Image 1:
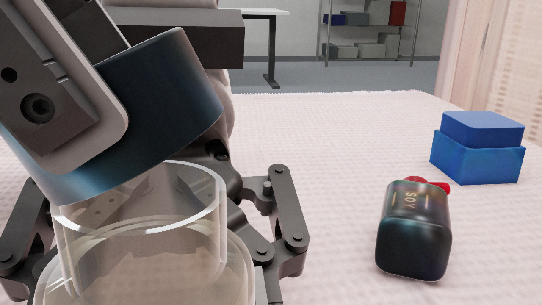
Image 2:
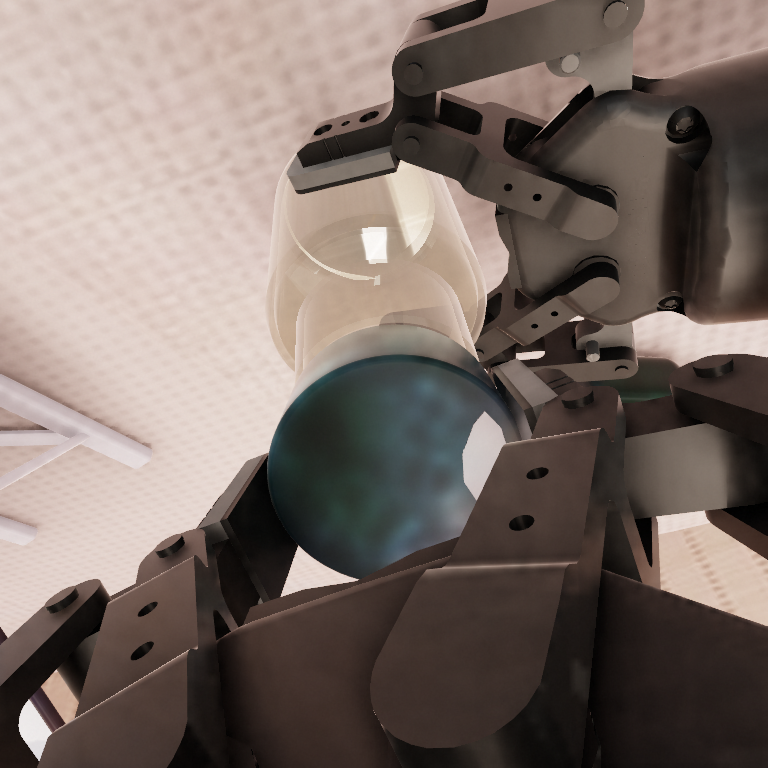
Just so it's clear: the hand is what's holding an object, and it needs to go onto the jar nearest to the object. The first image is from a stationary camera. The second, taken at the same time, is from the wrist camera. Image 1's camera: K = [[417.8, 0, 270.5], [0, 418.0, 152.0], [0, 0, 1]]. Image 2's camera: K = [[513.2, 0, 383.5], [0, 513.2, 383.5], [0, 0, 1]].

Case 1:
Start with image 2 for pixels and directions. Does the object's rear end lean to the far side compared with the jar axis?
no
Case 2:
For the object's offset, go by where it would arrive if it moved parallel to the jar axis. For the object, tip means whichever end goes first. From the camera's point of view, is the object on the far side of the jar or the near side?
The far side
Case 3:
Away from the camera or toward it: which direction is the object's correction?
Toward the camera.
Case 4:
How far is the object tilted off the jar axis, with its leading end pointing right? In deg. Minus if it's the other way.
2
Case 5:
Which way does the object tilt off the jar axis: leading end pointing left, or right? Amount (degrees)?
right, 2°
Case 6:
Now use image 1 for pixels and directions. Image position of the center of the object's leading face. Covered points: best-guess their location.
(140, 150)
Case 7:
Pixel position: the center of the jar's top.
(142, 190)
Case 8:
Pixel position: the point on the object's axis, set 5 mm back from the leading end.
(132, 136)
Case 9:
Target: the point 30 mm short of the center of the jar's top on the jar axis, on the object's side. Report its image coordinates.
(134, 102)
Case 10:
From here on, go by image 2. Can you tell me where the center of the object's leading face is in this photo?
(393, 428)
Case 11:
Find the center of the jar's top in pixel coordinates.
(388, 388)
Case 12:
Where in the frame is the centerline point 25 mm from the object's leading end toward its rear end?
(397, 474)
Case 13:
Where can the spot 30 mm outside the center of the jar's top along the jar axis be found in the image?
(401, 473)
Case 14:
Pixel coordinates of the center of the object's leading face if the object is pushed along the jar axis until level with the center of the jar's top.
(388, 390)
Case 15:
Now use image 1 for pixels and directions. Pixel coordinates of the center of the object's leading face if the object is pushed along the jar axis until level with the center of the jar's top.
(144, 191)
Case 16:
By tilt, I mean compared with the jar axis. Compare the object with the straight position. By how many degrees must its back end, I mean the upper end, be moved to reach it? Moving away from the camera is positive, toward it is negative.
-9°
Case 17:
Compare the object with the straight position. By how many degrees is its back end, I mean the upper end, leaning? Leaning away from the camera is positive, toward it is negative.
+9°
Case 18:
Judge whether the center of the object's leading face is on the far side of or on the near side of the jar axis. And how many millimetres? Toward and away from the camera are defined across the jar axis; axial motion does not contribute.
near side, 0.5 mm
